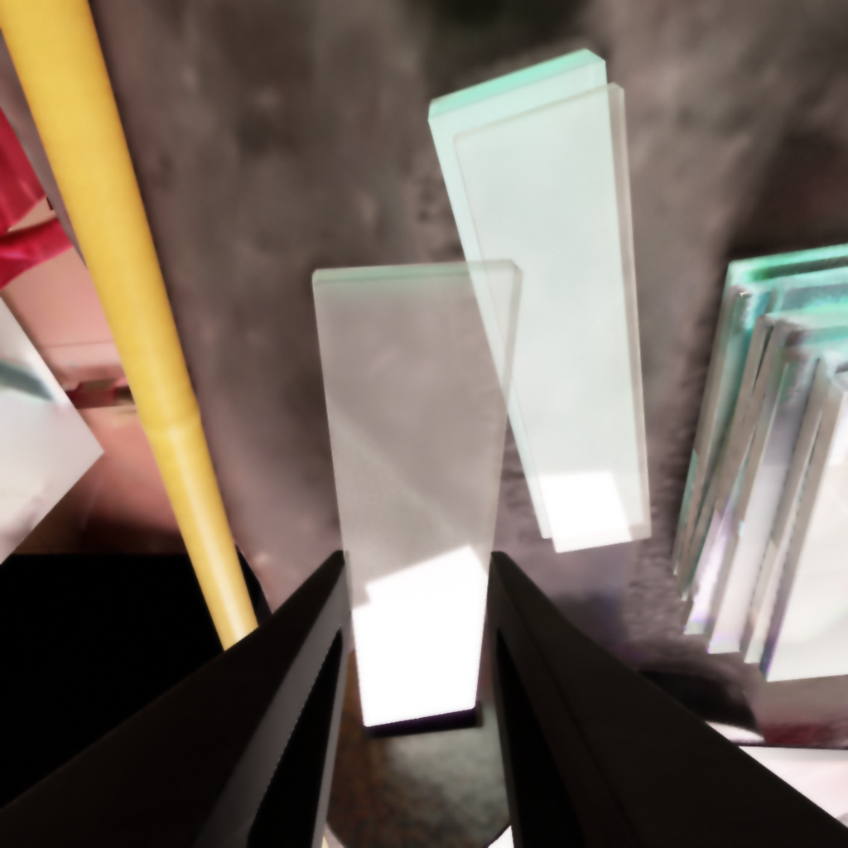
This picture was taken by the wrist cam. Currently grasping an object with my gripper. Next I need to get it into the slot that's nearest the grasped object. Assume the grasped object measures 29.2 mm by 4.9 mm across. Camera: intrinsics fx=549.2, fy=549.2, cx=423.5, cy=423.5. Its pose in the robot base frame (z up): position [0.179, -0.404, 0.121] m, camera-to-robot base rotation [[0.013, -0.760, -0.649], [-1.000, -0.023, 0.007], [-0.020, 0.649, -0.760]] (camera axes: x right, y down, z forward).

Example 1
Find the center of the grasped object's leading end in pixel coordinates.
[418, 708]
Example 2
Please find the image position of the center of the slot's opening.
[421, 720]
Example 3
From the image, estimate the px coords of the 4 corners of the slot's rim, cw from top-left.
[369, 715], [475, 702], [476, 726], [367, 739]
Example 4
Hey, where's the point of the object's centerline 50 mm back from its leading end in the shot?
[418, 584]
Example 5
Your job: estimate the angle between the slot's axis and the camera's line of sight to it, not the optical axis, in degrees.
27 degrees
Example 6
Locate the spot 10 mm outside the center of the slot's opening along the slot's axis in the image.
[409, 705]
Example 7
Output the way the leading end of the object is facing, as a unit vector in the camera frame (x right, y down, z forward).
[-0.01, 0.82, 0.58]
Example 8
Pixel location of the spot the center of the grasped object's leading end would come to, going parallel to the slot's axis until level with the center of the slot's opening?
[426, 719]
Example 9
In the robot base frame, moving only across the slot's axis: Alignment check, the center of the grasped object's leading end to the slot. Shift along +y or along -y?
+y
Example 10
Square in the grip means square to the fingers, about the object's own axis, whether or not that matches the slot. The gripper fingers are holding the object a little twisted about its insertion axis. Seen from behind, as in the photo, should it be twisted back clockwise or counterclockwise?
Clockwise
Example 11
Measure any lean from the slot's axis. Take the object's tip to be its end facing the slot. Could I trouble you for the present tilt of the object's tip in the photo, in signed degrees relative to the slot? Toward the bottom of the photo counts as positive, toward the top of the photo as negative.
+5°
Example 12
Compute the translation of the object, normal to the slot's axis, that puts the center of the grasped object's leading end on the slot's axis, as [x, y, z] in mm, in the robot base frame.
[-0.5, 1.5, 0.2]
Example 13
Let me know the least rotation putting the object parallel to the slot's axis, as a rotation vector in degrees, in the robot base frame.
[2, -5, 17]
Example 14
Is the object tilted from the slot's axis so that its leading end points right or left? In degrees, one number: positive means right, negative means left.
-17
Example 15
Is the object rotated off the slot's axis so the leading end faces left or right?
Left
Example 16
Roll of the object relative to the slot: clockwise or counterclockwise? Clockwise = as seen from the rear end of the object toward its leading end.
Counterclockwise
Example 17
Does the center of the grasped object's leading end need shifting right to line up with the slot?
No
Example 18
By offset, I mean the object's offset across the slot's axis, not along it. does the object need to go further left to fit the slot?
yes
